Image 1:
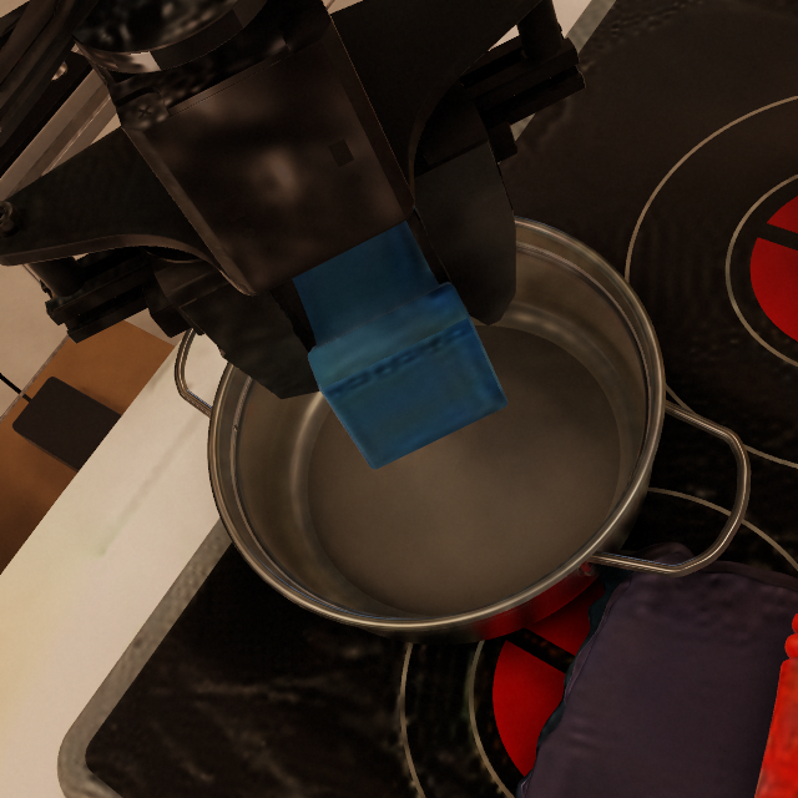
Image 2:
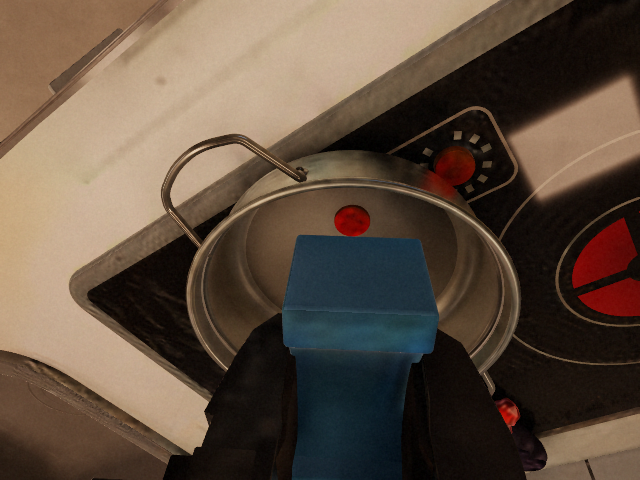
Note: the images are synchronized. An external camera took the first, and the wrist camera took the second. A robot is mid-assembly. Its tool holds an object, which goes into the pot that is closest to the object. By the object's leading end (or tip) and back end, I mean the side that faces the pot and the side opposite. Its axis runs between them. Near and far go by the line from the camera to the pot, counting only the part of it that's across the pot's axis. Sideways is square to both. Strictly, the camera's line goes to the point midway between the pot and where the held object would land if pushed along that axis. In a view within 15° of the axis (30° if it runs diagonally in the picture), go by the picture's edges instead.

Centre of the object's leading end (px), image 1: (393, 332)
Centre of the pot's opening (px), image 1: (424, 401)
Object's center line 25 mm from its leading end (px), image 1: (351, 253)
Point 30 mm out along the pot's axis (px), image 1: (382, 327)
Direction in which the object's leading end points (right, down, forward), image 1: [0.32, 0.56, 0.77]
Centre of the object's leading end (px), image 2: (352, 333)
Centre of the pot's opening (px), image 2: (349, 322)
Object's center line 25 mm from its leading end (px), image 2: (353, 410)
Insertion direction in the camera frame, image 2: [0.06, -0.61, 0.79]
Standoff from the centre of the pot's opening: 13.2 mm
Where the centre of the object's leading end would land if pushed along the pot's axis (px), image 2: (353, 299)
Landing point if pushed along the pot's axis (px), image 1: (411, 363)

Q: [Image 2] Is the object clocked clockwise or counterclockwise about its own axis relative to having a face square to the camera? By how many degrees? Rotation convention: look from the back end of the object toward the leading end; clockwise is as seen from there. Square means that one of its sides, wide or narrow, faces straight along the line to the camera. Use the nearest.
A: Clockwise, 3 degrees

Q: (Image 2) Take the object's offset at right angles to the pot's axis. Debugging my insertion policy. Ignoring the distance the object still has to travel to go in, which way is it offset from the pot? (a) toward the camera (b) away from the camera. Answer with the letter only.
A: a

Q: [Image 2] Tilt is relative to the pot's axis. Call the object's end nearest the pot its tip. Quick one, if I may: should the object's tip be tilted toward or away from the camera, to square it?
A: Toward

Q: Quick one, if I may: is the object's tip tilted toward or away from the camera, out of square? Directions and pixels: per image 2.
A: Away

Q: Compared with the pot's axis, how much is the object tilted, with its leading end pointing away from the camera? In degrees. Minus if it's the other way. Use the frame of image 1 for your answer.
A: -6

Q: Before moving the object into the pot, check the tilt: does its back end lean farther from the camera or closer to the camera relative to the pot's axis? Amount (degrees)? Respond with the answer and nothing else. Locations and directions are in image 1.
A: Farther, 6 degrees
